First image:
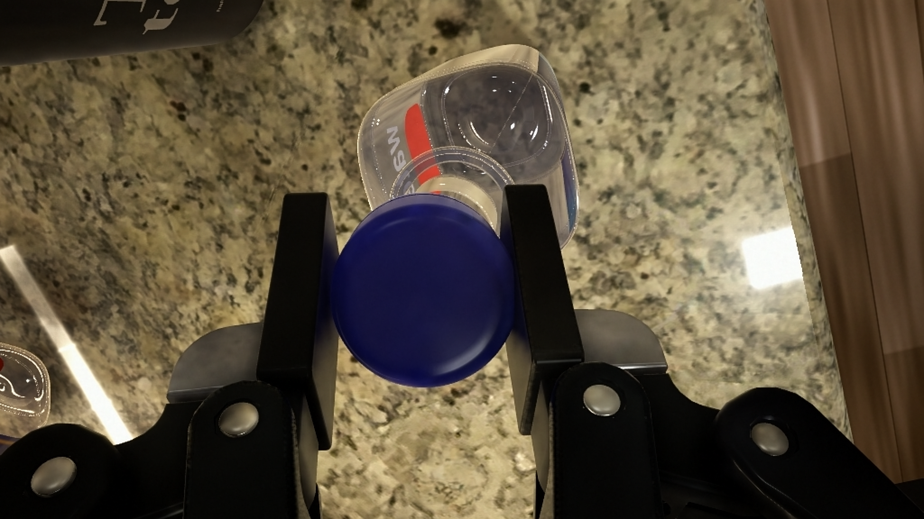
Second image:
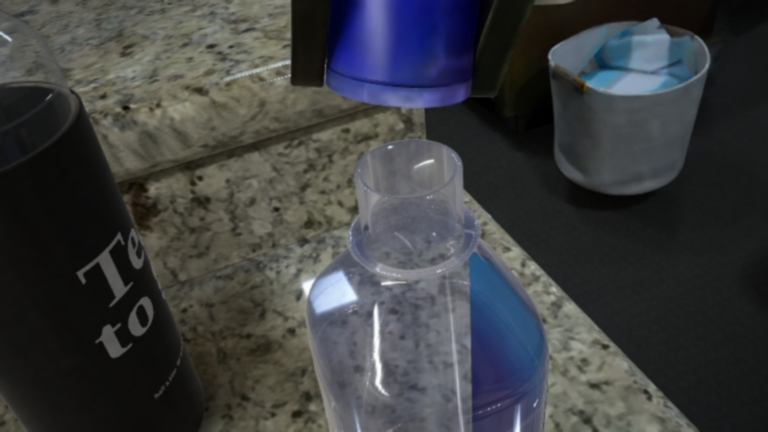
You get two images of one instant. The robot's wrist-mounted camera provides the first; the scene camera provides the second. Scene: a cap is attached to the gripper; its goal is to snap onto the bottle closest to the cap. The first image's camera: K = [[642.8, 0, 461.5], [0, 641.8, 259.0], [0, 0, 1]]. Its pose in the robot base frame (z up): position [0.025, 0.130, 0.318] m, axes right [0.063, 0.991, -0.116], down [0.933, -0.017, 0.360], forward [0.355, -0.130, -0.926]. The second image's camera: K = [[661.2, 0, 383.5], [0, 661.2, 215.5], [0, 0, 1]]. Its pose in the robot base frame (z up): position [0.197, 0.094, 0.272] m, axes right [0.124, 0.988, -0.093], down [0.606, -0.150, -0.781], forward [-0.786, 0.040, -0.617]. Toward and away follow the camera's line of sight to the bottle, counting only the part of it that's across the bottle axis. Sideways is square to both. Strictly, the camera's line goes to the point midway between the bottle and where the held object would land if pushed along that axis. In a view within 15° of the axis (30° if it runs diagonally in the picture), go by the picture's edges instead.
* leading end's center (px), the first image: (424, 273)
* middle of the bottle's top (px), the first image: (443, 238)
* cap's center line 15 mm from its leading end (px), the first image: (425, 289)
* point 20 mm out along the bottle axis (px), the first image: (428, 273)
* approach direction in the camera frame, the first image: [0.12, -0.36, 0.93]
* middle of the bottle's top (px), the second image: (407, 168)
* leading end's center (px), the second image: (397, 86)
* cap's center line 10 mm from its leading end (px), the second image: (401, 38)
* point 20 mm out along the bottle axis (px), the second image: (401, 90)
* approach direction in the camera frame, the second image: [0.09, 0.78, 0.62]
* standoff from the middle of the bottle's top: 21 mm
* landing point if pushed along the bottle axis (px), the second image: (405, 167)
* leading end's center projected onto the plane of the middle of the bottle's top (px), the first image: (440, 237)

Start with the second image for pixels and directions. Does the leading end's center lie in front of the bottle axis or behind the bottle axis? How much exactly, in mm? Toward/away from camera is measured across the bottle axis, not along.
0 mm

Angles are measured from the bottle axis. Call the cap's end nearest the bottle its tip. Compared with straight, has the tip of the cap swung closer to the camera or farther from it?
closer

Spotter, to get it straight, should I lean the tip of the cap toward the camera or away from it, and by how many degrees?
Away from the camera, 12.1°

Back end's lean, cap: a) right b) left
a

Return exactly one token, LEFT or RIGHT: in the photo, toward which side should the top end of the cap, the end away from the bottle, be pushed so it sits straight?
LEFT

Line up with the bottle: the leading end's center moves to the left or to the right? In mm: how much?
1 mm right

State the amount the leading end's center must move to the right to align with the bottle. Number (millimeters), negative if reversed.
1
